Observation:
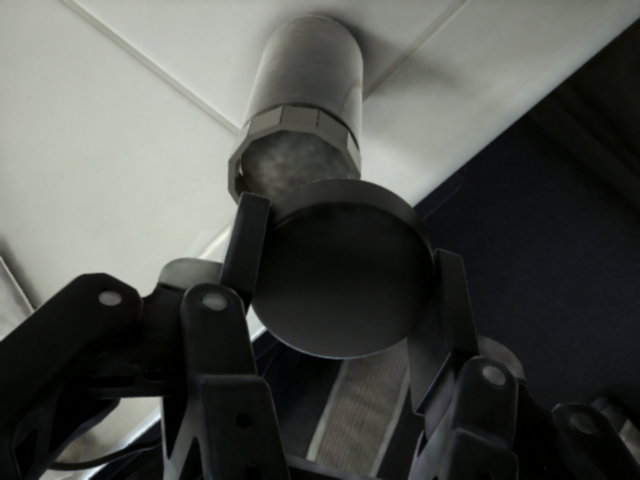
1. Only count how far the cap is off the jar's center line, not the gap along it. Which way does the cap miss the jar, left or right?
right

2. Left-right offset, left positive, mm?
-14.9 mm

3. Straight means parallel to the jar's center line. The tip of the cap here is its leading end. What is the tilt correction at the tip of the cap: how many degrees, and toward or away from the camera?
5° toward the camera

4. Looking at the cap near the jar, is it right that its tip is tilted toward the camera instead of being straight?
No

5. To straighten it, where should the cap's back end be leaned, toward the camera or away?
It should be leaned away from the camera.

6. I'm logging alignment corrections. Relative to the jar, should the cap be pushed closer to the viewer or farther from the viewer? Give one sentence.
It should be pushed farther from the viewer.

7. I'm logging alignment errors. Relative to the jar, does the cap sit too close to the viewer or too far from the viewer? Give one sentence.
It sits too close to the viewer.
